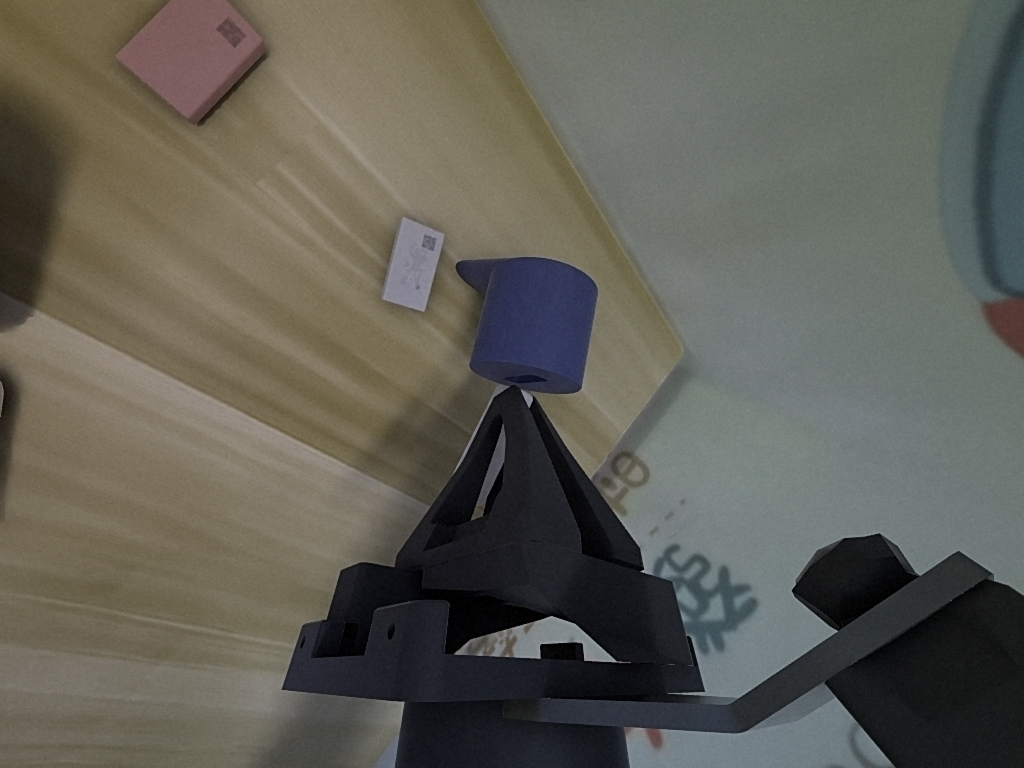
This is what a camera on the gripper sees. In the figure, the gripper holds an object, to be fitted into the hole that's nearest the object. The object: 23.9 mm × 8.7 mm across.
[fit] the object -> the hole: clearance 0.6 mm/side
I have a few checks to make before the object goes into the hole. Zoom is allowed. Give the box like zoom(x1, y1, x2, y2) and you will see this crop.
zoom(470, 320, 580, 430)
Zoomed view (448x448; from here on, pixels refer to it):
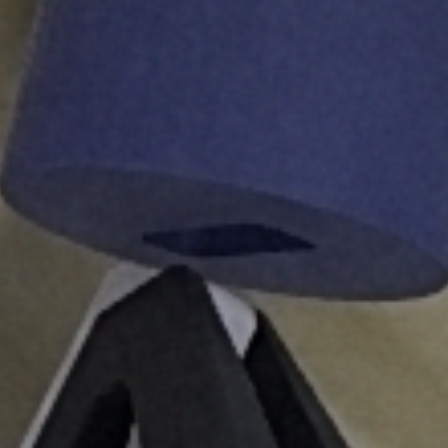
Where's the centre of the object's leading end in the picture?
[185, 283]
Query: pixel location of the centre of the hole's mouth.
[221, 241]
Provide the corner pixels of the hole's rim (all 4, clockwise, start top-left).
[126, 235], [256, 221], [326, 248], [192, 259]
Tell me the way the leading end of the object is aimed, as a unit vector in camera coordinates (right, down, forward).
[0.43, -0.89, 0.15]
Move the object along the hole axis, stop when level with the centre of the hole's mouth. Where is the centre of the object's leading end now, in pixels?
[194, 242]
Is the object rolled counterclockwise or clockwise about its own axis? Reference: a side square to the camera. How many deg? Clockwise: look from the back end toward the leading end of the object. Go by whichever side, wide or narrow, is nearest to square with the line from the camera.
Clockwise, 31.8°
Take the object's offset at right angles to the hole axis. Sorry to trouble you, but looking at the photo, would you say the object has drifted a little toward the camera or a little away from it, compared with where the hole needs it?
away
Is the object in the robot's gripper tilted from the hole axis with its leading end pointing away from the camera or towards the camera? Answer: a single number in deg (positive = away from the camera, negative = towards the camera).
-2.1
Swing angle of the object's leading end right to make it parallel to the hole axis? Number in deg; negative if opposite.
-13.8
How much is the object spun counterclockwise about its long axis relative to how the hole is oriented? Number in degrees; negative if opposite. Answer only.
-0.6
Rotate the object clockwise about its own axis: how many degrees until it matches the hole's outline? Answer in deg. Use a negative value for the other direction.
-0.6
